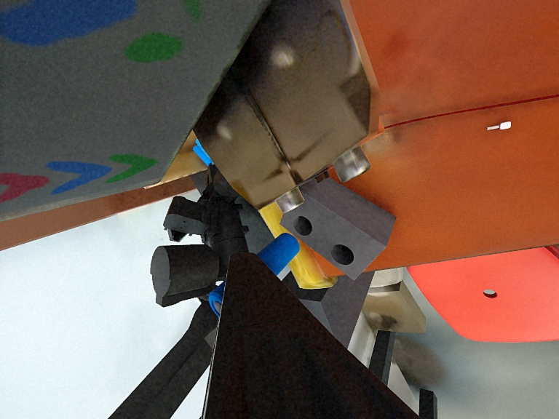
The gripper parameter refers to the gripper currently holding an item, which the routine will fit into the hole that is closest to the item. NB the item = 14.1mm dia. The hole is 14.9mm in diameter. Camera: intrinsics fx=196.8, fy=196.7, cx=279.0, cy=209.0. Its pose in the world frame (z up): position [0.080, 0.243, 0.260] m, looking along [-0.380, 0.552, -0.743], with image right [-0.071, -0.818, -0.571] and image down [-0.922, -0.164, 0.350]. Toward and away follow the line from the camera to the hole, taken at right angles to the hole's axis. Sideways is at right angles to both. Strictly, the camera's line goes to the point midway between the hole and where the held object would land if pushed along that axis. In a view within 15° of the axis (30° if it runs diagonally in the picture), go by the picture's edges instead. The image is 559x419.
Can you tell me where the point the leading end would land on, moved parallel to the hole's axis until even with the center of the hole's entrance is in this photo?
(312, 222)
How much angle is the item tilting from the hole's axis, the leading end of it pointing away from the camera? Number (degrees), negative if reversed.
0
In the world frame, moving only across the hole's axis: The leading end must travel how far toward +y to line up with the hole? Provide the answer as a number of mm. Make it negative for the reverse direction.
+7.6
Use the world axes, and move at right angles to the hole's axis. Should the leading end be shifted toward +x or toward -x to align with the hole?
-x
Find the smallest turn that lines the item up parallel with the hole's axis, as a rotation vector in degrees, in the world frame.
[-1, 1, 0]
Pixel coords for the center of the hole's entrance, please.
(302, 226)
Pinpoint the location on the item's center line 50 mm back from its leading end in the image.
(219, 309)
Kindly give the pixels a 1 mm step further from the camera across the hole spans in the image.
1.1
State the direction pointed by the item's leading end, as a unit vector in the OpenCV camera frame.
[0.56, -0.37, 0.74]
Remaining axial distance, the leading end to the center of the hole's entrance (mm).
28.6 mm
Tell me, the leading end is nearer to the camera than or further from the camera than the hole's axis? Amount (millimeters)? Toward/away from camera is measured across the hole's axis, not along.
Nearer, 8.1 mm
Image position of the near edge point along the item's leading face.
(296, 237)
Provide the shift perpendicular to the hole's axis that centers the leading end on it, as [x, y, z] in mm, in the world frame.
[-4.1, 7.6, 0.0]
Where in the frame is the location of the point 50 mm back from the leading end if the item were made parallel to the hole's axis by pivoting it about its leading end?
(218, 307)
